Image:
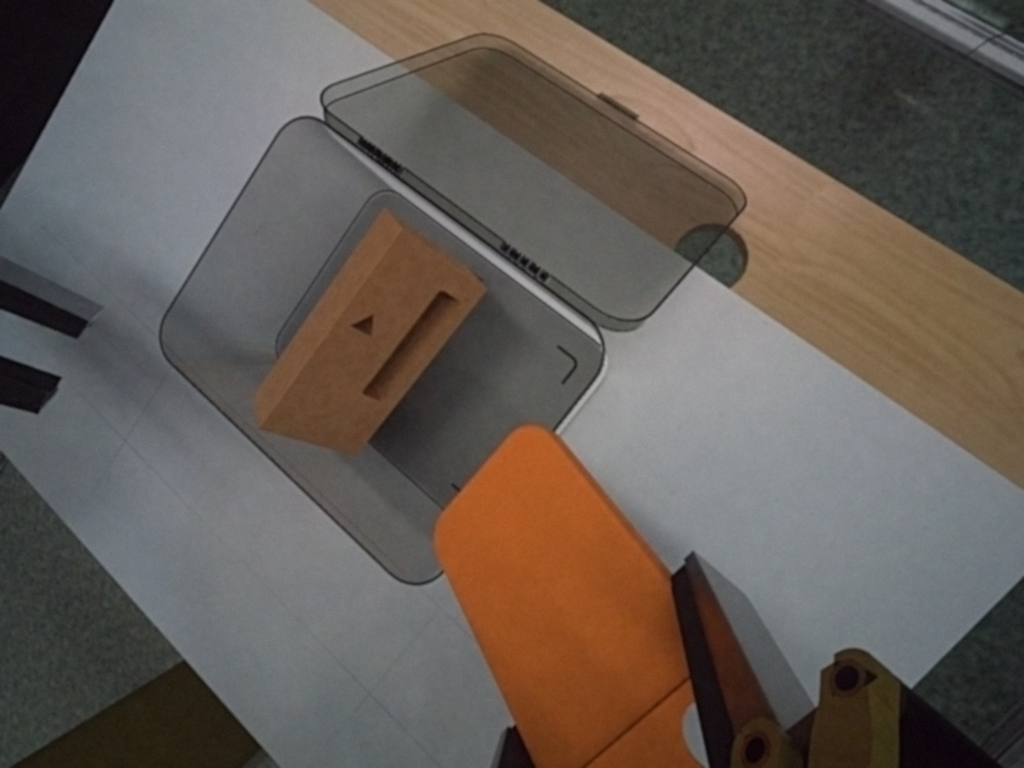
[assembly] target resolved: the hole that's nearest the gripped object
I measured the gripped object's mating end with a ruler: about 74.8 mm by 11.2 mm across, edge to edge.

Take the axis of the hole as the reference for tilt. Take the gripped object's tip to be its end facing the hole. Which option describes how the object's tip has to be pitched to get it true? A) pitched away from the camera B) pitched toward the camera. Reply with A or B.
A

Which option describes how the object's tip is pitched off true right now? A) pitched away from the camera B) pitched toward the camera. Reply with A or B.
B

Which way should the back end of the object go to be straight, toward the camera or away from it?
Toward the camera, by 4°.

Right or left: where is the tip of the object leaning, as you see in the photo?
left

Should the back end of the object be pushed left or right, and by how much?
Left, 2°
